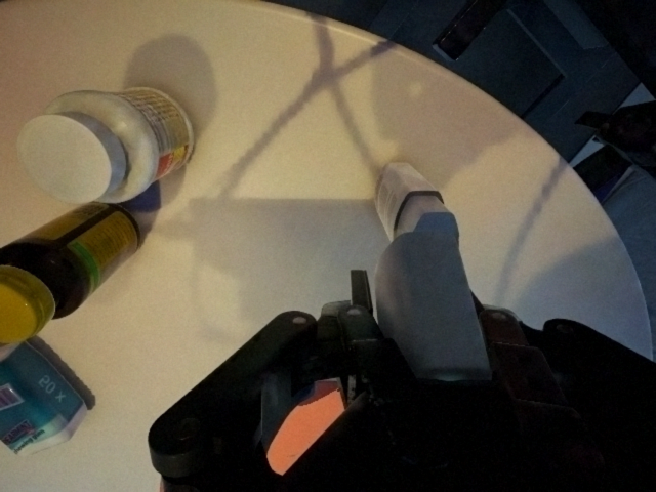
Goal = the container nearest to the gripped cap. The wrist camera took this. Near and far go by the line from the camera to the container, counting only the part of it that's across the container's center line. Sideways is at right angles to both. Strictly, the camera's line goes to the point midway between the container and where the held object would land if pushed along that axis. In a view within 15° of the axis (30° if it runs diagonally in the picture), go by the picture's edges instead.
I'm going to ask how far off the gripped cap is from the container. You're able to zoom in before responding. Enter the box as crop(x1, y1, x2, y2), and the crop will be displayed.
crop(230, 50, 560, 380)
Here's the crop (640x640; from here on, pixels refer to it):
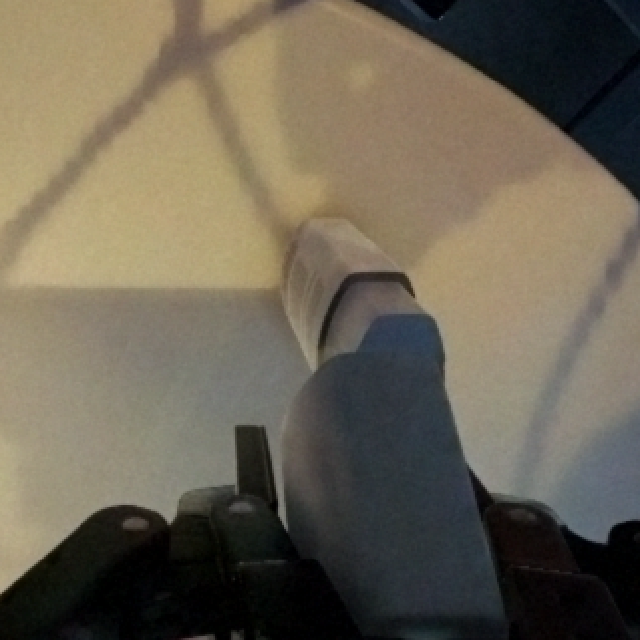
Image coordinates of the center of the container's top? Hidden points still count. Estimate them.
(394, 390)
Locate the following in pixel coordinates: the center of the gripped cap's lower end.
(358, 426)
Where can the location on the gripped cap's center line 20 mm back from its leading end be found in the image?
(376, 525)
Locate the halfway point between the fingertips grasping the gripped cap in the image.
(334, 464)
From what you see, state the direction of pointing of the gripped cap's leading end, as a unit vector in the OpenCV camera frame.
[-0.01, -0.80, 0.60]
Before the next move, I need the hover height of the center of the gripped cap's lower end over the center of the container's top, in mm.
42
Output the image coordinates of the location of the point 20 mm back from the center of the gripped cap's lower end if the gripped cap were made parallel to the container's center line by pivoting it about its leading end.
(387, 486)
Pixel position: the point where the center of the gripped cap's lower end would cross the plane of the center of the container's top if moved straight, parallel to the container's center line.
(318, 342)
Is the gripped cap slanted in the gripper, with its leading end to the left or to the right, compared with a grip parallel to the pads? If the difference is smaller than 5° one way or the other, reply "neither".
neither
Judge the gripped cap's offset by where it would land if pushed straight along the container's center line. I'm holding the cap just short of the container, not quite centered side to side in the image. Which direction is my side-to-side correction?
Rightward.
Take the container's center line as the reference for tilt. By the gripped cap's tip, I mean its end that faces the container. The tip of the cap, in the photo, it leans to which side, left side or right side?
right
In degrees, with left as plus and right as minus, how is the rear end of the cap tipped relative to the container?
+14.7°
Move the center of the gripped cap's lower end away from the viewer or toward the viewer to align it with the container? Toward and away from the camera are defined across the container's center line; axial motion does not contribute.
away
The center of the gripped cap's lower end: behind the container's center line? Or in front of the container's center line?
in front
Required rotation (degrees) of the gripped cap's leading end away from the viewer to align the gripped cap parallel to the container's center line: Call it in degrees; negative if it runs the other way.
+24.0
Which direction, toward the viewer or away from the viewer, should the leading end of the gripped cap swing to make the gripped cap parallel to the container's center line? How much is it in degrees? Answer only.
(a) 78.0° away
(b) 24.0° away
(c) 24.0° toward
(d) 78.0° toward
b
